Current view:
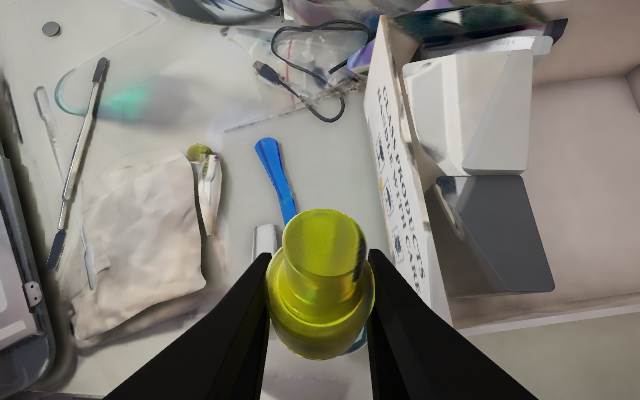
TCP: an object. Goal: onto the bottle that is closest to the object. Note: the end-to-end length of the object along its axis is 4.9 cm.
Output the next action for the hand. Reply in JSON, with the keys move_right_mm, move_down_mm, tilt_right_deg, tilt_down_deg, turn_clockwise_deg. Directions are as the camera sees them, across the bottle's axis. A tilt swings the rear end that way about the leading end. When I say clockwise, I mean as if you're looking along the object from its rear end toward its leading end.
{"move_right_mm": 8.0, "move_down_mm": 3.6, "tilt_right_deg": -2, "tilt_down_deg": 15, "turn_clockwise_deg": 0}
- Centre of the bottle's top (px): (338, 320)
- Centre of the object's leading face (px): (317, 310)
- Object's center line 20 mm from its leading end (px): (319, 288)
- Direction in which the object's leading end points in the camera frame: [-0.04, 0.52, 0.86]
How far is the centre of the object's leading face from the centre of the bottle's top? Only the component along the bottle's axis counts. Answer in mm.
Can't tell exactly when looking along the axis: about 14 to 30 mm. A side view would help.
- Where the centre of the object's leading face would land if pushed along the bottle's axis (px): (316, 310)
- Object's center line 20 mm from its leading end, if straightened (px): (317, 309)
